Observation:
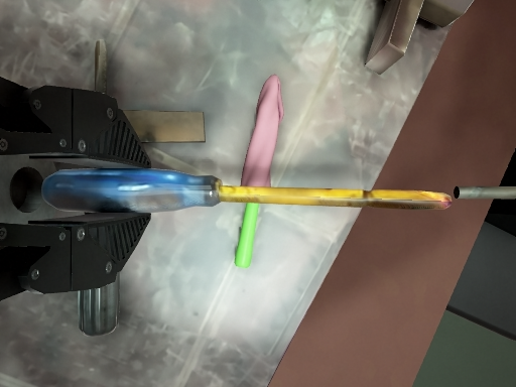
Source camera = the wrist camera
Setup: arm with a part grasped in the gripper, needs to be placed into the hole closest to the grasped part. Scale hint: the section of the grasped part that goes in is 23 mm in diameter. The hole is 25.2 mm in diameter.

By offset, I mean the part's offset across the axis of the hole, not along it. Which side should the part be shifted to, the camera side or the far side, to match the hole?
The camera side, 4.3 mm.

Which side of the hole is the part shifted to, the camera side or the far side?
The far side, 4.3 mm.

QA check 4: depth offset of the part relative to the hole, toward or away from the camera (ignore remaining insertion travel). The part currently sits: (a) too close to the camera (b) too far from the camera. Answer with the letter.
b

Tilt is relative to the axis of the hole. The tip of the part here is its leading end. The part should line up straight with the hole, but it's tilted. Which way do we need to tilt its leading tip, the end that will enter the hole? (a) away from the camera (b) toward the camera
a

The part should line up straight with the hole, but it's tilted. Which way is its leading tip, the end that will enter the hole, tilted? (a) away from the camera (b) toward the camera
b
